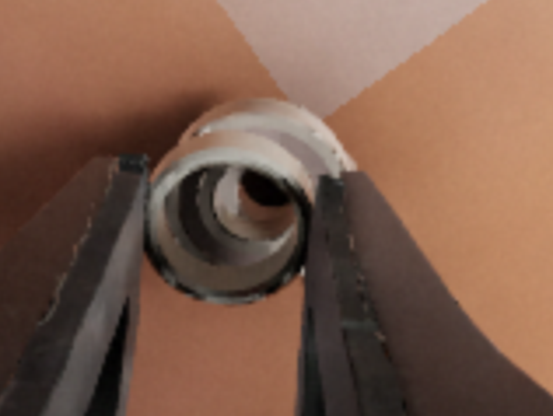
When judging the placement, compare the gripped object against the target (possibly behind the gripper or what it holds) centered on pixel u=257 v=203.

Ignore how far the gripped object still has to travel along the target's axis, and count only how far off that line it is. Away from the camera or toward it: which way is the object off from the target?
toward
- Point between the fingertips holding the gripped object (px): (228, 213)
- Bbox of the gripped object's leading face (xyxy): [147, 128, 313, 279]
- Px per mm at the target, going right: 8.9
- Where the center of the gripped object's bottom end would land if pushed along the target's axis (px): (232, 183)
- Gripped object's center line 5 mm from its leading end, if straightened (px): (227, 223)
